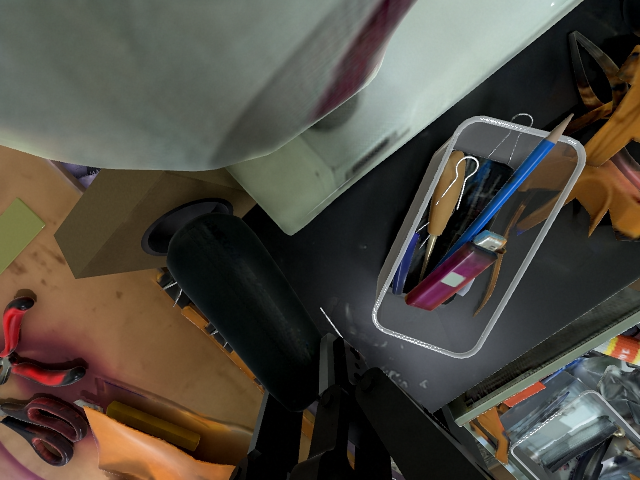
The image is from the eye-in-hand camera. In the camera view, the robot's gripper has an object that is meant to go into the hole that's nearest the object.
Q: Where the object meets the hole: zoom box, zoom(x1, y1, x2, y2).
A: zoom(30, 110, 400, 480)
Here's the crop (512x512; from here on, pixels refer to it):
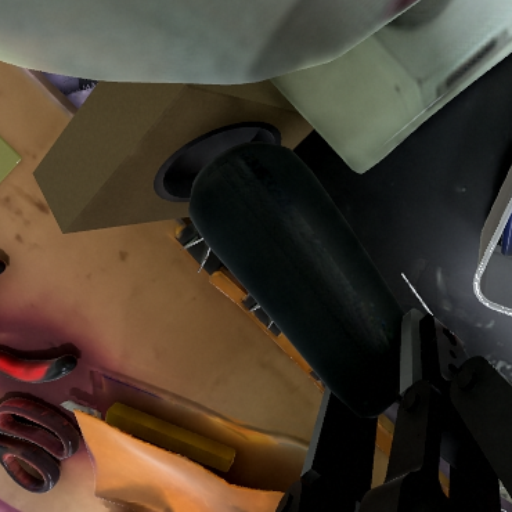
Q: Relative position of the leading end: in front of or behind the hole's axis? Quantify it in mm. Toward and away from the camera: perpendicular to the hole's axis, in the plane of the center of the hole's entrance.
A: in front, 8.0 mm
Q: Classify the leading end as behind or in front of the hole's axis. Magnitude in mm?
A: in front, 8.0 mm
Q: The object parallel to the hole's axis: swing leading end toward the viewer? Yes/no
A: yes
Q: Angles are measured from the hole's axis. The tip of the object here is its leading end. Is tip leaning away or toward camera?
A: away
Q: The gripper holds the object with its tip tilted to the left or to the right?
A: The tip is tilted to the left.
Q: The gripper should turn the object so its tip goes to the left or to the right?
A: So the tip goes to the right.
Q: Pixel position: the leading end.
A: (237, 173)
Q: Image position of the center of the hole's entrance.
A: (223, 164)
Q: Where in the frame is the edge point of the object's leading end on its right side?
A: (277, 150)
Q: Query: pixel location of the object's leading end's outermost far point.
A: (249, 193)
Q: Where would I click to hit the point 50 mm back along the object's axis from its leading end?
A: (301, 258)
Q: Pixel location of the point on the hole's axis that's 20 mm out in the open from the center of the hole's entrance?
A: (245, 197)
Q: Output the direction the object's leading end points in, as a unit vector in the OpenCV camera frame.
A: [-0.65, -0.70, 0.29]
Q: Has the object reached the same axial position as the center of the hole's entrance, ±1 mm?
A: no
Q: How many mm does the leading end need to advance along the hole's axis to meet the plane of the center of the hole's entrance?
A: 11.4 mm
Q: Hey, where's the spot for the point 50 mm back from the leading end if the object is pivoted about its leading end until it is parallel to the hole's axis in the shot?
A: (296, 266)
